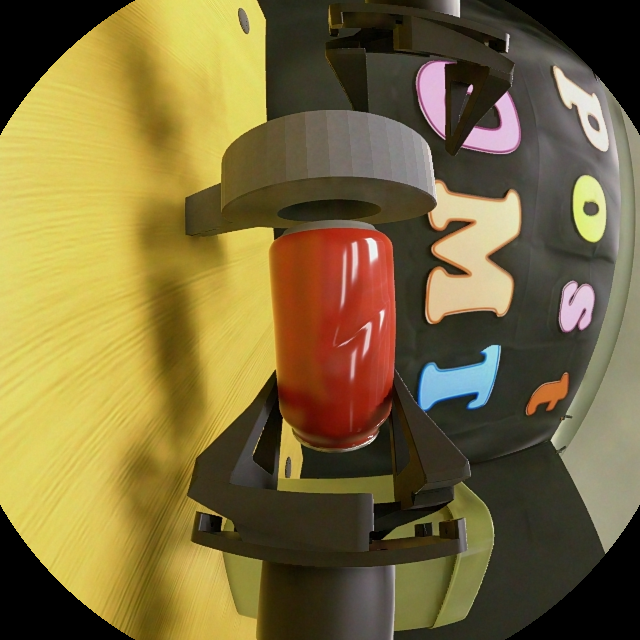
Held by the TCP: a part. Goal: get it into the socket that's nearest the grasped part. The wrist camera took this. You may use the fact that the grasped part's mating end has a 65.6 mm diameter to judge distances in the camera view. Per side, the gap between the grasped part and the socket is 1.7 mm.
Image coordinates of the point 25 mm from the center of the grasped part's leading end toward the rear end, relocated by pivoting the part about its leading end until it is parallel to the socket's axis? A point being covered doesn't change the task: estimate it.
(331,276)
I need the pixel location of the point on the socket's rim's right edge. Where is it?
(380,211)
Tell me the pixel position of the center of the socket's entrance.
(329,212)
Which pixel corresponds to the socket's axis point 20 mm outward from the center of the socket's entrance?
(330,241)
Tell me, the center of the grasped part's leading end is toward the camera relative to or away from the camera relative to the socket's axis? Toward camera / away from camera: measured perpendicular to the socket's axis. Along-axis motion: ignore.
Toward
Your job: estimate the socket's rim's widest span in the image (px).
105 px
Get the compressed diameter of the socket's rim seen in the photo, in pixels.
22 px
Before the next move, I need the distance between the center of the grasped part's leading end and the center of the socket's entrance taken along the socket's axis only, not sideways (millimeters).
17 mm
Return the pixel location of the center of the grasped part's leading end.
(329,229)
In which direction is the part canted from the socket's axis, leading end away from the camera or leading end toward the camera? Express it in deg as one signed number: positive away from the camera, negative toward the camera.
4
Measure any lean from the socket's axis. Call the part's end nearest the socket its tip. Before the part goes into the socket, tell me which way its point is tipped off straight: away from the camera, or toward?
Away
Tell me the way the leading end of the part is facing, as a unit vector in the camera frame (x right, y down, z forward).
[-0.04, -0.99, -0.14]
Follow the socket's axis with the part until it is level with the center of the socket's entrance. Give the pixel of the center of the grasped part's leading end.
(327,200)
